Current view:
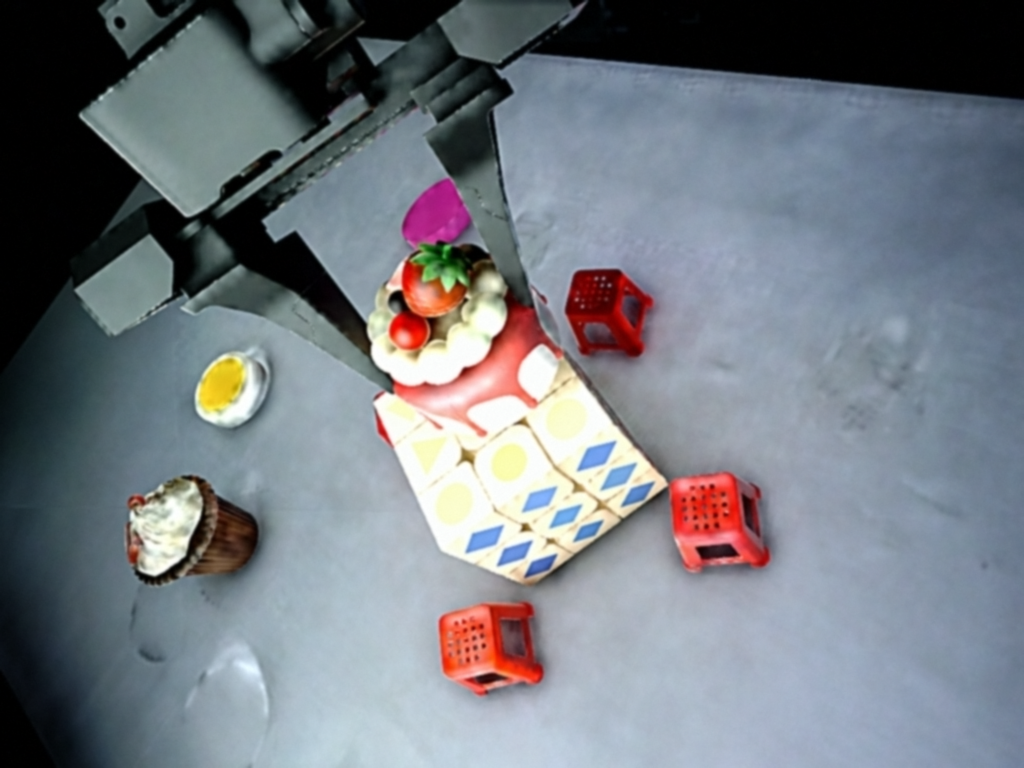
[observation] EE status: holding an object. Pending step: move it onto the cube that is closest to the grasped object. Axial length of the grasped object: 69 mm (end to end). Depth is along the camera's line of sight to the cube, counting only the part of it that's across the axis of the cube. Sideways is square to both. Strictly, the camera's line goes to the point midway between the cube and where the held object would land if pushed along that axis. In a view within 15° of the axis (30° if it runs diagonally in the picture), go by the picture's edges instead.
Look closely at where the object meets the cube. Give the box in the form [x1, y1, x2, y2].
[230, 90, 840, 700]
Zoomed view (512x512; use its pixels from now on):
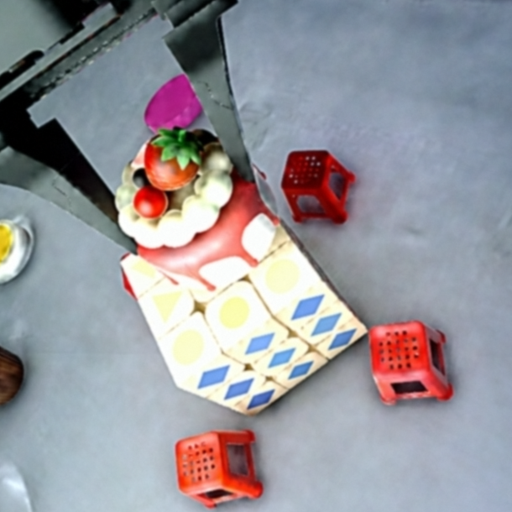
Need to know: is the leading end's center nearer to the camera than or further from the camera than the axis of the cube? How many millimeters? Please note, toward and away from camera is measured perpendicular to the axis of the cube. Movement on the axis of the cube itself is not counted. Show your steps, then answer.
Leading end at (216, 225), cube at (209, 270)
Gap along the axis ≈ 23.3 mm
Pushed straight on, it lands at (236, 244)
Its miss has a component of 4.2 px nearer to the camera
Scale that way ≈ 1.53 px/mm
Offset = 4.2 / 1.53 = 2.7 mm
Answer: nearer, 2.7 mm
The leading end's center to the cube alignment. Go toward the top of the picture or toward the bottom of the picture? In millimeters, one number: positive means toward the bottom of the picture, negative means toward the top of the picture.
19.1
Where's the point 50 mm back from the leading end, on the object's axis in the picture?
(160, 175)
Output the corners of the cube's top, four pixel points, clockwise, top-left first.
(118, 261), (239, 165), (321, 279), (176, 388)
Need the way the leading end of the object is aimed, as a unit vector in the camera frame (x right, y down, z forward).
[0.44, 0.40, 0.80]
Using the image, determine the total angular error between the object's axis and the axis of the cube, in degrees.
0°
